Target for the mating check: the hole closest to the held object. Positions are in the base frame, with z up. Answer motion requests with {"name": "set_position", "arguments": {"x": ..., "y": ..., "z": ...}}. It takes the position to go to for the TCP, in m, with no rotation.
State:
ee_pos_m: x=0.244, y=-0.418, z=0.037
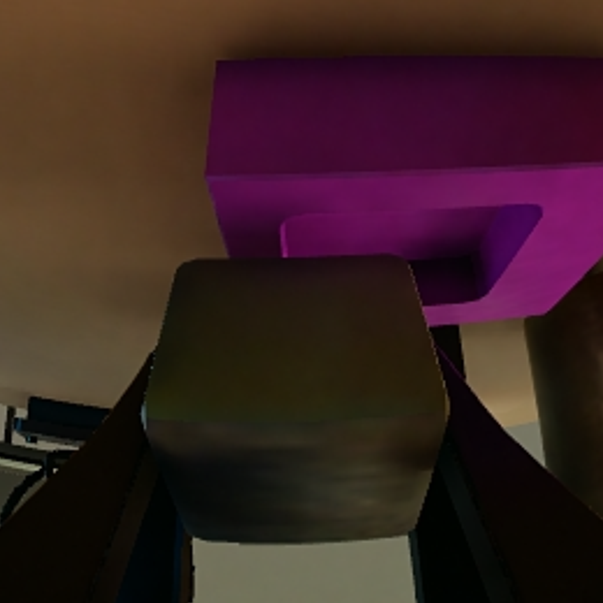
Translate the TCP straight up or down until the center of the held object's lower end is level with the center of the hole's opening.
{"name": "set_position", "arguments": {"x": 0.244, "y": -0.418, "z": 0.027}}
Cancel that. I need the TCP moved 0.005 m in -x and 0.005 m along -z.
{"name": "set_position", "arguments": {"x": 0.239, "y": -0.418, "z": 0.032}}
